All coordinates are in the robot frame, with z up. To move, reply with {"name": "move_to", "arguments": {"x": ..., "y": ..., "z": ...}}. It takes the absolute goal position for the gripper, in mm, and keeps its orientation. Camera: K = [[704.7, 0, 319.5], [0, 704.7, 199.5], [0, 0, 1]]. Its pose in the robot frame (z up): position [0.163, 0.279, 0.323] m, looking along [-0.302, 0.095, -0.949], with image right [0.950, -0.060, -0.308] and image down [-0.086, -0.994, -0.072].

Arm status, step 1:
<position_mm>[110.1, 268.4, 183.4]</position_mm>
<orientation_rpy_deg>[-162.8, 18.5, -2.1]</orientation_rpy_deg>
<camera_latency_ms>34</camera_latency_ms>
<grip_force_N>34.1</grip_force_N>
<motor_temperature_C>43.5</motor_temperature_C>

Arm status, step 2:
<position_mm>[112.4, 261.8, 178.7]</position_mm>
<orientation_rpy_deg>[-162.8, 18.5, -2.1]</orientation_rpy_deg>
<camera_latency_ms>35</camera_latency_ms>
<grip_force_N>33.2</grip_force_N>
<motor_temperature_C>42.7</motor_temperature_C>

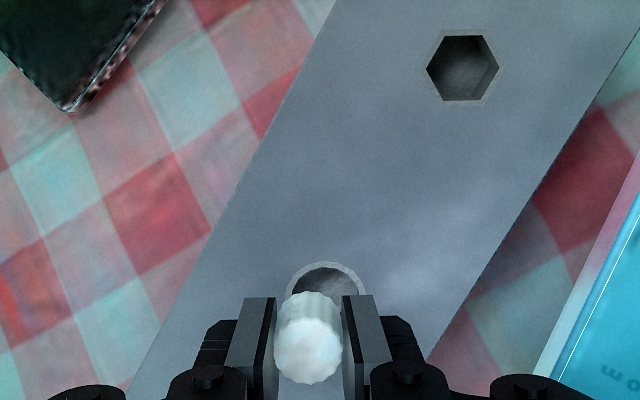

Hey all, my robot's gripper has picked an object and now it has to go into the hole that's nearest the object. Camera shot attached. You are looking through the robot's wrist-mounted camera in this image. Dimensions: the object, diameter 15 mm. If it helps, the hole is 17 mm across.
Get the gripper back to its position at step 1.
{"name": "move_to", "arguments": {"x": 110.1, "y": 268.4, "z": 183.4}}

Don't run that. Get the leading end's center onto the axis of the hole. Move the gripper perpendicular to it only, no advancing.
{"name": "move_to", "arguments": {"x": 115.8, "y": 261.3, "z": 177.5}}
